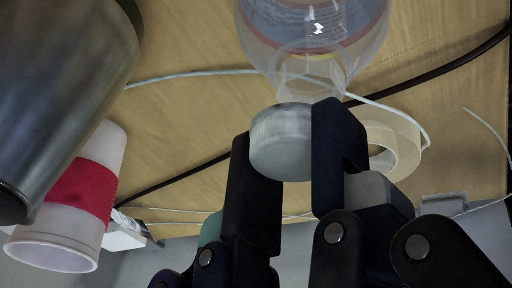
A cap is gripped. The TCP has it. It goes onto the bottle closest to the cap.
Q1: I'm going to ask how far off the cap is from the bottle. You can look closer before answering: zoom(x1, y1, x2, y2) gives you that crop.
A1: zoom(220, 30, 400, 210)
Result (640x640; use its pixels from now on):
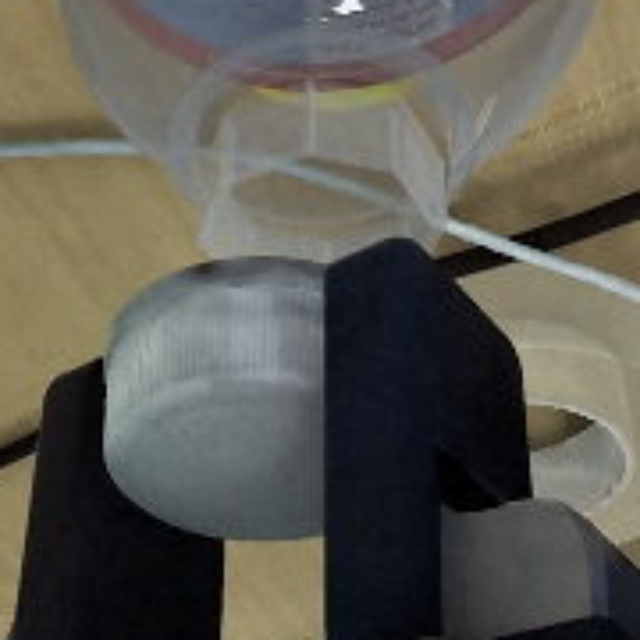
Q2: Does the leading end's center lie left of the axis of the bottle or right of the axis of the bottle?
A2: left
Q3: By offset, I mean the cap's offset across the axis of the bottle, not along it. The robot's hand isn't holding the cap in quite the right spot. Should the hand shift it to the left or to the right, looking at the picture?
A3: It should shift it to the right.
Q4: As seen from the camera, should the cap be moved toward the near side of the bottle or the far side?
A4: near
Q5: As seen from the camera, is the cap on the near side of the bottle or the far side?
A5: far
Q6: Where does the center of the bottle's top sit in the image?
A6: (319, 234)
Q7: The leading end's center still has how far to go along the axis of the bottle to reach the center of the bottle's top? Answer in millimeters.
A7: 12 mm
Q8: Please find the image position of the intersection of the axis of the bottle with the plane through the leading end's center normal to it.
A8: (319, 336)
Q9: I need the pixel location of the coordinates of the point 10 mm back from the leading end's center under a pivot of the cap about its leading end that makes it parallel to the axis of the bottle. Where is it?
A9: (258, 446)
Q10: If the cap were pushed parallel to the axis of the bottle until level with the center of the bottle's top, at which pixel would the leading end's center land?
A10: (265, 255)
